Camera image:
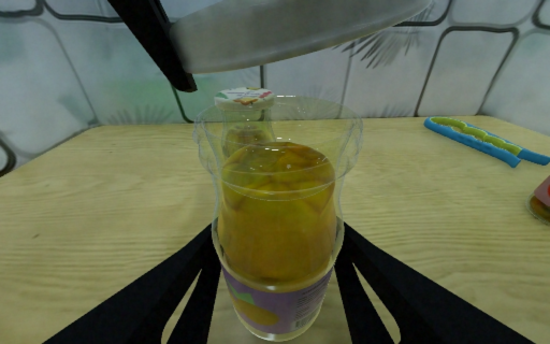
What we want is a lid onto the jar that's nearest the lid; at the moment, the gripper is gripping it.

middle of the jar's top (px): (278, 111)
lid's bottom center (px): (291, 35)
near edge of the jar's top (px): (274, 151)
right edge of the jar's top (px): (360, 112)
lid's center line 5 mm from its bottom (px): (288, 11)
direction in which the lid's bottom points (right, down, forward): [0.23, 0.74, 0.63]
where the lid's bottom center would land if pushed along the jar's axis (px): (288, 112)

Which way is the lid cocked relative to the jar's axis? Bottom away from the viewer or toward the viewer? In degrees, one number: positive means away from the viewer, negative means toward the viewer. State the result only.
6

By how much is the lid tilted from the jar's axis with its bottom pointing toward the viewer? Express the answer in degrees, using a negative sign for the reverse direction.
-6
